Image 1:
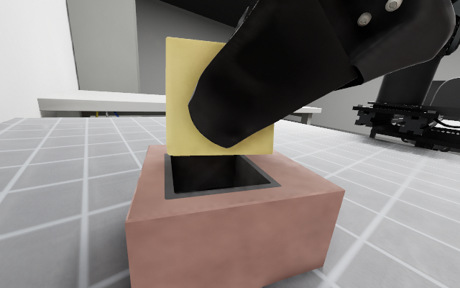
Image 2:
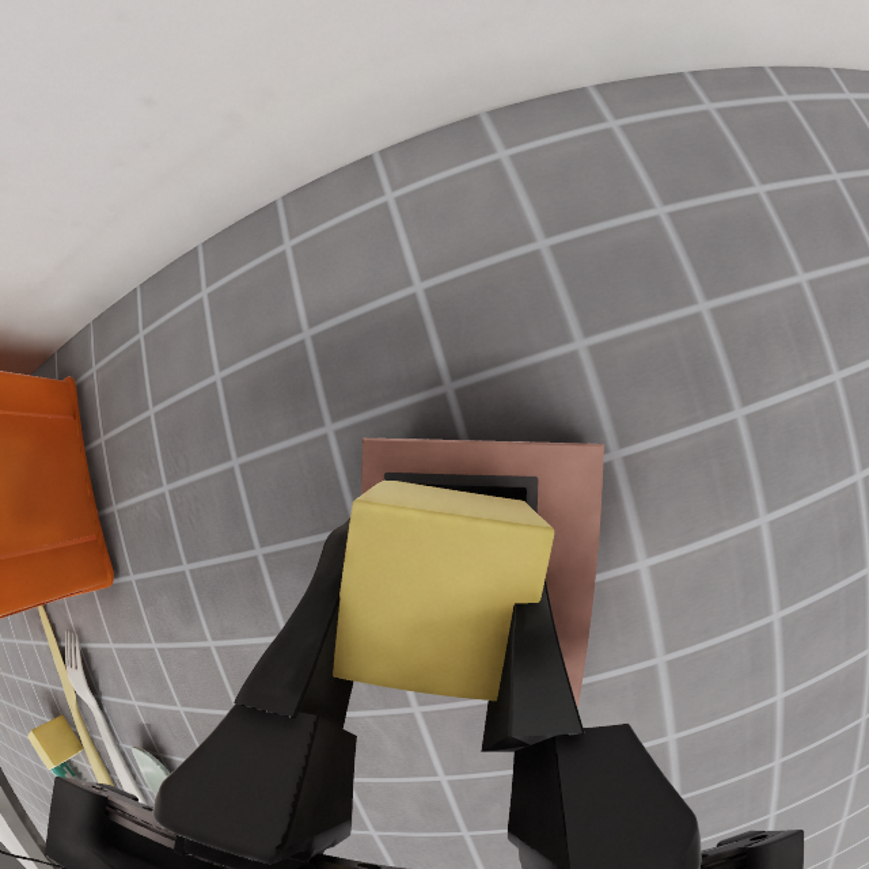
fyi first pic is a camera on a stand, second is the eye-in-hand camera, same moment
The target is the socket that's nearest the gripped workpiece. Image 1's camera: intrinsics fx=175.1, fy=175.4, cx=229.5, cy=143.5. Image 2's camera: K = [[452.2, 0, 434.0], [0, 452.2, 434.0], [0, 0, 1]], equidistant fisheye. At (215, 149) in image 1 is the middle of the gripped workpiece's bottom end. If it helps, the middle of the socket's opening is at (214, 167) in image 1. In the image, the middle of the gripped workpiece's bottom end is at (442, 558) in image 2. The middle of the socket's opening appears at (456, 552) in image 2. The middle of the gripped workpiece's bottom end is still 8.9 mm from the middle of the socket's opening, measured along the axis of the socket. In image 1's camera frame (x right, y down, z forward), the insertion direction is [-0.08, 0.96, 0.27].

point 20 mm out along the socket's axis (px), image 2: (437, 573)

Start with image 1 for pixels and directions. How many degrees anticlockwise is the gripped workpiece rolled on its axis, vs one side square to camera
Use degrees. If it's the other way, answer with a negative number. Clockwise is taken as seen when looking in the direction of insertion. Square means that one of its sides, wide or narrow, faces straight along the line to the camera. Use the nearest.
+7

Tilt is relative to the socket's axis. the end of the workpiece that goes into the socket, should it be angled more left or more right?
left

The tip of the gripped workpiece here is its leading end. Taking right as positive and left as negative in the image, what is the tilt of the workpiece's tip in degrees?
3°
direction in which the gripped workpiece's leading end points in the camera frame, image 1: [-0.01, 1.00, 0.09]

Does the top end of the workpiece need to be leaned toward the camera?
Yes

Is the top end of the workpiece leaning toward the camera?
No
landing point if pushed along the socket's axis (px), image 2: (450, 550)
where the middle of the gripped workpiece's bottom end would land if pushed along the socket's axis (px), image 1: (214, 169)
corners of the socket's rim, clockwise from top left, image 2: (393, 481), (527, 487), (519, 620), (391, 606)
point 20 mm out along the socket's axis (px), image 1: (217, 121)

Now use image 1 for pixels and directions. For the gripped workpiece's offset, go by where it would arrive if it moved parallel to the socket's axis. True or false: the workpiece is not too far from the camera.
True

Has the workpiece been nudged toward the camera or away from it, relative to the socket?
Toward it

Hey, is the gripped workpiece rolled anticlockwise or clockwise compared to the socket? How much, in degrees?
clockwise, 8 degrees

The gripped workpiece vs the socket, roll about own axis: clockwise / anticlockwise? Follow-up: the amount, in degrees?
clockwise, 8 degrees
